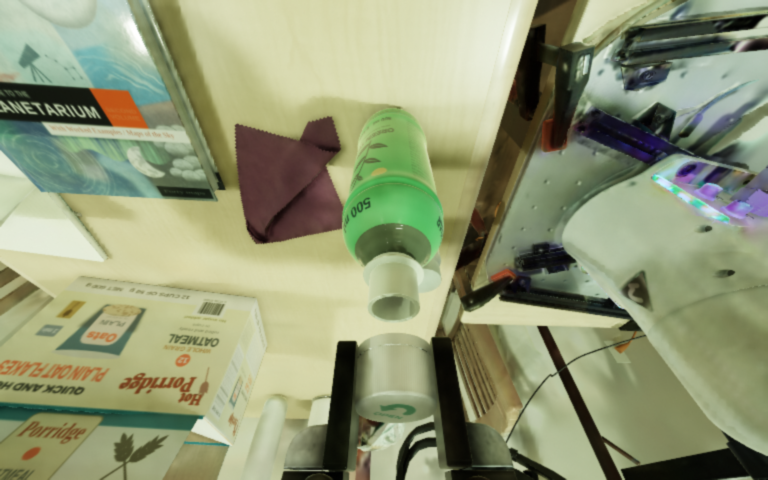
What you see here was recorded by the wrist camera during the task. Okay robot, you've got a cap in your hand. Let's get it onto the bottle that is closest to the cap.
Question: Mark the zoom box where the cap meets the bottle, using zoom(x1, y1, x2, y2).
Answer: zoom(300, 270, 470, 440)
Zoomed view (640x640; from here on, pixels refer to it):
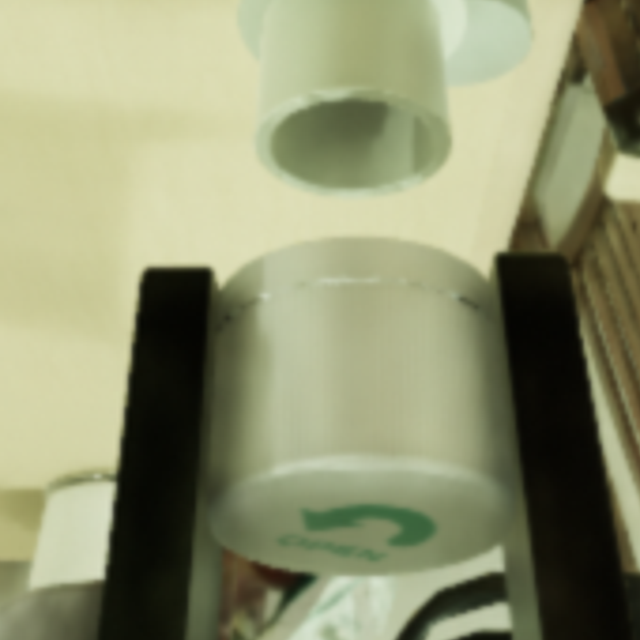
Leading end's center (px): (356, 311)
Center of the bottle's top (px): (352, 148)
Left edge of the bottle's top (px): (252, 148)
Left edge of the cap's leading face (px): (216, 312)
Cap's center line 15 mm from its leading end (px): (360, 461)
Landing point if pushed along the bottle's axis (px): (354, 138)

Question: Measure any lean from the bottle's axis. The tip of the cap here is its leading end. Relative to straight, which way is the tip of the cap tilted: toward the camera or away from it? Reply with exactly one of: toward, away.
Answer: away
